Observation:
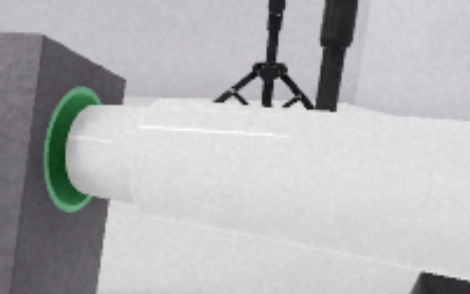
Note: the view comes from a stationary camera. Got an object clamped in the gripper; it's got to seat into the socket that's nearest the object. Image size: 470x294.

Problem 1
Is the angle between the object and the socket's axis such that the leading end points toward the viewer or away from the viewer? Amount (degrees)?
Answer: Away, 3°

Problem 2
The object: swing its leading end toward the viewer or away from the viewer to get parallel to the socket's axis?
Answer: Toward

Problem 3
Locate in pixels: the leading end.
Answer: (89, 149)

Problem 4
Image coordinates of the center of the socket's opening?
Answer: (79, 150)

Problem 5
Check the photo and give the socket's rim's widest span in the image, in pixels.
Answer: 112 px

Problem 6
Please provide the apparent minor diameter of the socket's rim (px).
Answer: 56 px

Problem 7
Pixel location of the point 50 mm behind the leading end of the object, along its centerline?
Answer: (266, 173)

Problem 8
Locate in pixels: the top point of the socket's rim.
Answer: (86, 94)

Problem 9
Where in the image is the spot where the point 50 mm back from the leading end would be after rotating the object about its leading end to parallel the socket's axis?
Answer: (267, 174)

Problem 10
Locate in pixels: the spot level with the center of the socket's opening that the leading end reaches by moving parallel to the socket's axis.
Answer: (75, 147)

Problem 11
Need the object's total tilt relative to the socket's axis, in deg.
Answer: 3°

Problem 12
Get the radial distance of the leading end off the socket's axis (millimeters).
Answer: 2.6 mm
